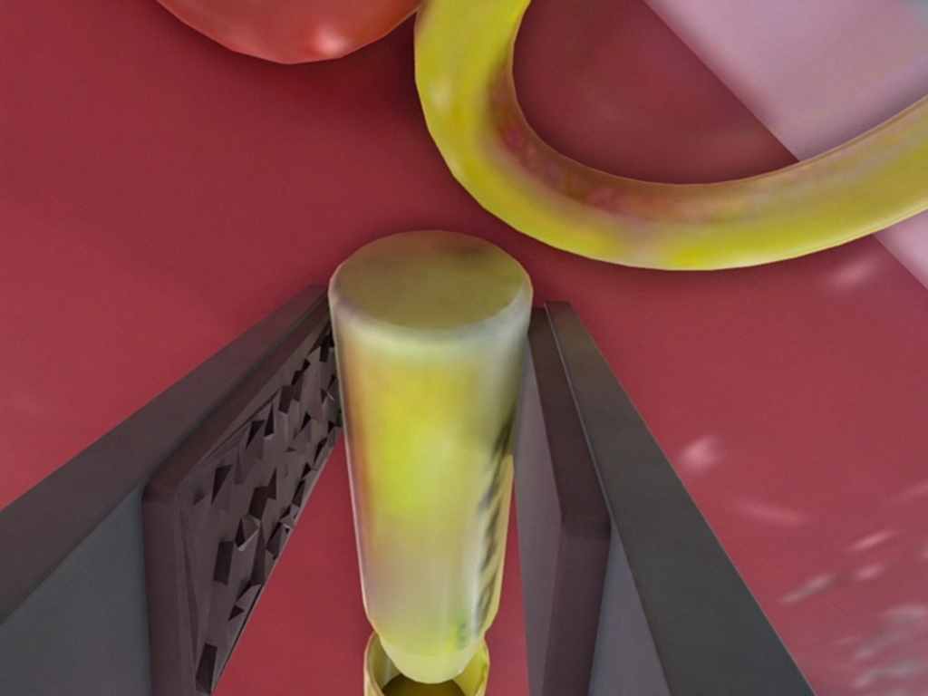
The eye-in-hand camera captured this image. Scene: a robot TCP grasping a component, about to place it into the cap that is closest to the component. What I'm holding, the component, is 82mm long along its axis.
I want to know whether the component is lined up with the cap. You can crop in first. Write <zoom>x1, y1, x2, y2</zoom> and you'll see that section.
<zoom>100, 226, 570, 696</zoom>
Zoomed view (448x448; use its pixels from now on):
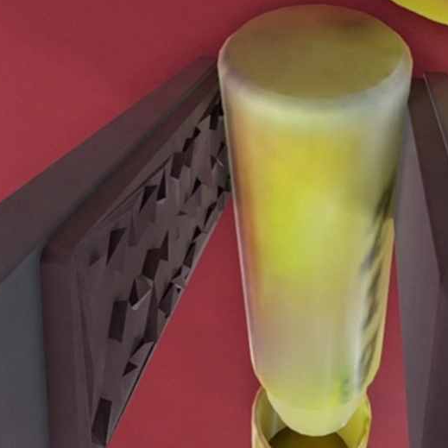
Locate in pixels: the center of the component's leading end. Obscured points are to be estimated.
[316, 393]
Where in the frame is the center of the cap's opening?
[311, 412]
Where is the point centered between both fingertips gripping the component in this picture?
[319, 133]
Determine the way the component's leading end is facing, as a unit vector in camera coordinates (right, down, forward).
[-0.03, 0.78, 0.62]
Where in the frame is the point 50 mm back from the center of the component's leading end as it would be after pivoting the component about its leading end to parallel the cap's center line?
[333, 220]
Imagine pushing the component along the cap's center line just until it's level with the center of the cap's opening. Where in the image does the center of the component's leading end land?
[315, 402]
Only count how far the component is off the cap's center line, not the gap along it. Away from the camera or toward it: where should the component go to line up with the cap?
Toward it
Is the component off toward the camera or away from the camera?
away from the camera
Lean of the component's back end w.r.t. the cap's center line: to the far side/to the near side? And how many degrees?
near side, 1.5 degrees
